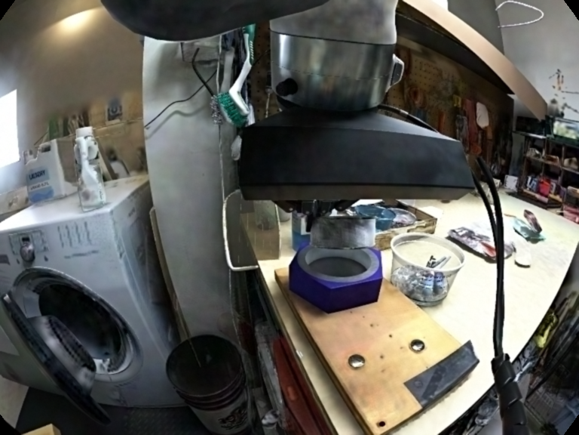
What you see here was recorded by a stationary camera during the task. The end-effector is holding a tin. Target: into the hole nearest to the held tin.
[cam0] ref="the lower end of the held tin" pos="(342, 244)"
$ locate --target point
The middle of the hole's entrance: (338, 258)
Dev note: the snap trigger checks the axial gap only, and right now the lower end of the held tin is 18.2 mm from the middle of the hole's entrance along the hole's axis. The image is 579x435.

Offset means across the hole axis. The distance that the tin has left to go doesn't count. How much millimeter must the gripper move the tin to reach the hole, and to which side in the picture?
3.4 mm to the left
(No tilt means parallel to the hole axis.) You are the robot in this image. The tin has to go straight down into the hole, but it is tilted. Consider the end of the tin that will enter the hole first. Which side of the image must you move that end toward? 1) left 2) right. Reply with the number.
1
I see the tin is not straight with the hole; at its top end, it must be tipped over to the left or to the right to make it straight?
It must be tipped to the right.
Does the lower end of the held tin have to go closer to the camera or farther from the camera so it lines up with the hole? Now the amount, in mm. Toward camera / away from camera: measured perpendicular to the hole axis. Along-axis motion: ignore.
Unclear from this view: probably between 7.0 mm closer and 5.0 mm farther. I'd look again from closer, or from another side.
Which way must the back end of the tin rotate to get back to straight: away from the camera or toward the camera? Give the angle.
Toward the camera, 18°
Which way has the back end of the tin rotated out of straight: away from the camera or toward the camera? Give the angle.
Away from the camera, 18°
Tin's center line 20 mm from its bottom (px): (342, 228)
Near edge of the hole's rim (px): (336, 277)
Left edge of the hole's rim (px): (305, 255)
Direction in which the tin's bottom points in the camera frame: [0.00, 1.00, 0.04]
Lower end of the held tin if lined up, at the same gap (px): (339, 245)
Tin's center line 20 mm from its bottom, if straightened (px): (343, 229)
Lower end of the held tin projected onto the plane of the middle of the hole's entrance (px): (341, 256)
